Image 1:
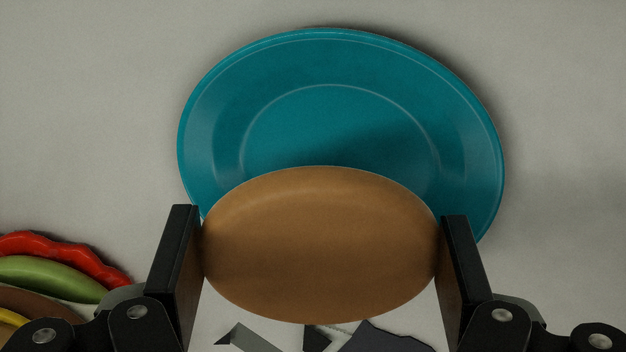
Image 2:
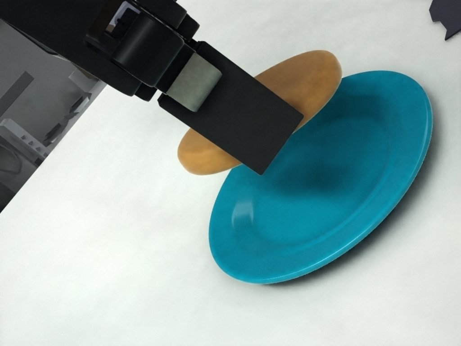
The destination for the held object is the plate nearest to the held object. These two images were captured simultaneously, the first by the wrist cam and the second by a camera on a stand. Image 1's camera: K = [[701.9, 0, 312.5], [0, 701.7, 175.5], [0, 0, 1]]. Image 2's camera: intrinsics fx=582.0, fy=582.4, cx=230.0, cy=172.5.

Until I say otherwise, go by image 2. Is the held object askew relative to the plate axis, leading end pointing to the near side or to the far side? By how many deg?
10° to the near side
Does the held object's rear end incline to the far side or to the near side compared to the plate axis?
far side
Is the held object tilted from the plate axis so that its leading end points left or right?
left
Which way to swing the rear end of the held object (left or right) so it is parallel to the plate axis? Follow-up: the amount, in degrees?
10° left
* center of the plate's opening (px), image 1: [333, 179]
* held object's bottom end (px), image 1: [319, 238]
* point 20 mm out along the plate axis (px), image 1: [324, 223]
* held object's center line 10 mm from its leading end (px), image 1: [319, 268]
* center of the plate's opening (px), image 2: [307, 167]
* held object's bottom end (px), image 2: [264, 122]
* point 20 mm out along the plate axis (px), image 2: [274, 133]
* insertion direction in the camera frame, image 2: [0.65, 0.62, 0.44]
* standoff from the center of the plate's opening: 26 mm
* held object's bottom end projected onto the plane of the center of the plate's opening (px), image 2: [307, 167]
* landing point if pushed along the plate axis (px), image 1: [332, 179]
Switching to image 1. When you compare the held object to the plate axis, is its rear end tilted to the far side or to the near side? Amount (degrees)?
9° to the far side
